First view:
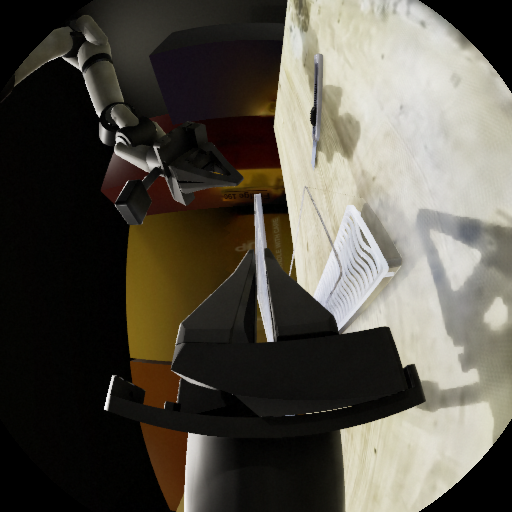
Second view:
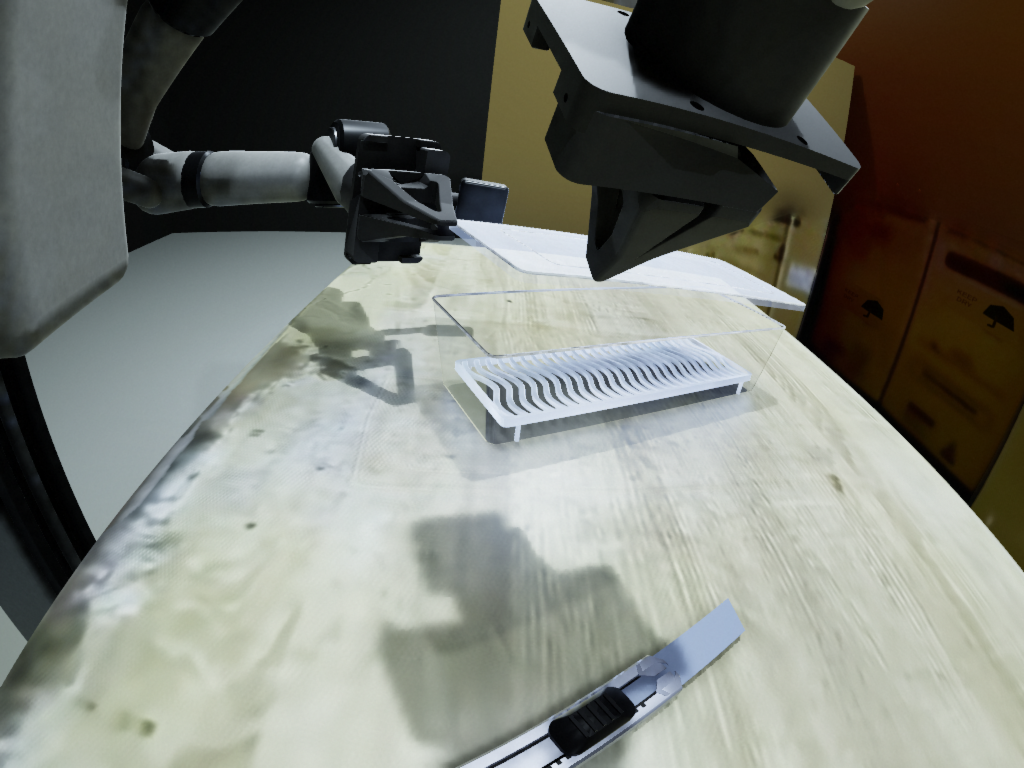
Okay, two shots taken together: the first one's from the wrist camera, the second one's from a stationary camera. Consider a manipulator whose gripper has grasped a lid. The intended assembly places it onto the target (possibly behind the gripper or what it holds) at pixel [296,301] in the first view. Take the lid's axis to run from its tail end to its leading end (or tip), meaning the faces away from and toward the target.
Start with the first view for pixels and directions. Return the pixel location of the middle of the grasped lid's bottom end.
(272, 308)
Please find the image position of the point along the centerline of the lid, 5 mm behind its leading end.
(268, 308)
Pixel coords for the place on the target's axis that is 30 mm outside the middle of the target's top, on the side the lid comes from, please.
(273, 303)
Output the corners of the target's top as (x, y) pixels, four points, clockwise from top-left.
(304, 182), (343, 272), (289, 361), (281, 310)
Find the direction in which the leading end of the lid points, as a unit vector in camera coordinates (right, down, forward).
[0.99, -0.09, -0.08]
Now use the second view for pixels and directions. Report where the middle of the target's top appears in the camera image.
(632, 310)
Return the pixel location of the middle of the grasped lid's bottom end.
(653, 269)
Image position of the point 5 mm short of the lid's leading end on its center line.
(655, 263)
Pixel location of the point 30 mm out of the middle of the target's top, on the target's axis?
(639, 271)
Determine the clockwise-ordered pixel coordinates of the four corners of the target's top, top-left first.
(428, 295), (705, 286), (789, 327), (489, 358)
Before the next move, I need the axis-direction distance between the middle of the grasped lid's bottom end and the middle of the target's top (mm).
32 mm
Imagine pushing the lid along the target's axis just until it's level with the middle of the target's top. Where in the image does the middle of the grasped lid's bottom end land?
(645, 309)
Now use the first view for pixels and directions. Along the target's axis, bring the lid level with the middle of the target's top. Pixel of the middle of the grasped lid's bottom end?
(295, 305)
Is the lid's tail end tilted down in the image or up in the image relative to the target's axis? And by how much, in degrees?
up, 1°
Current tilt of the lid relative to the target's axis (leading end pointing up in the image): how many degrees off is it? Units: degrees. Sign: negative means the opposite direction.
-1
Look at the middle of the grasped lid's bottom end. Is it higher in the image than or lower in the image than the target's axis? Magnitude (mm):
lower, 5 mm
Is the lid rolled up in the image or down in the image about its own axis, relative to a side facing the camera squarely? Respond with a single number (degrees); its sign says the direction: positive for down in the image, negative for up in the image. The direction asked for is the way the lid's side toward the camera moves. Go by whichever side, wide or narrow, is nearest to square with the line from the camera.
-25
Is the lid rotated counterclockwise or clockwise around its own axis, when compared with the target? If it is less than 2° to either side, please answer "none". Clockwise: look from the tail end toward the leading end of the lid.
none
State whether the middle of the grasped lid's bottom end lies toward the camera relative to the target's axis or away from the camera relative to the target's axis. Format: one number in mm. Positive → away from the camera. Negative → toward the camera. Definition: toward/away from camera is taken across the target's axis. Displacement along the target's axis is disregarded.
12
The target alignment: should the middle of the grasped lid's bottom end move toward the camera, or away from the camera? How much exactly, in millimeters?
toward, 12 mm
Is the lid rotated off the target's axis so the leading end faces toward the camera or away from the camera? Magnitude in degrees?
toward, 6°
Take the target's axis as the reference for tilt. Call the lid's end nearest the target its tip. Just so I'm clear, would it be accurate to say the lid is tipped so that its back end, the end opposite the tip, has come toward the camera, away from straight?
No
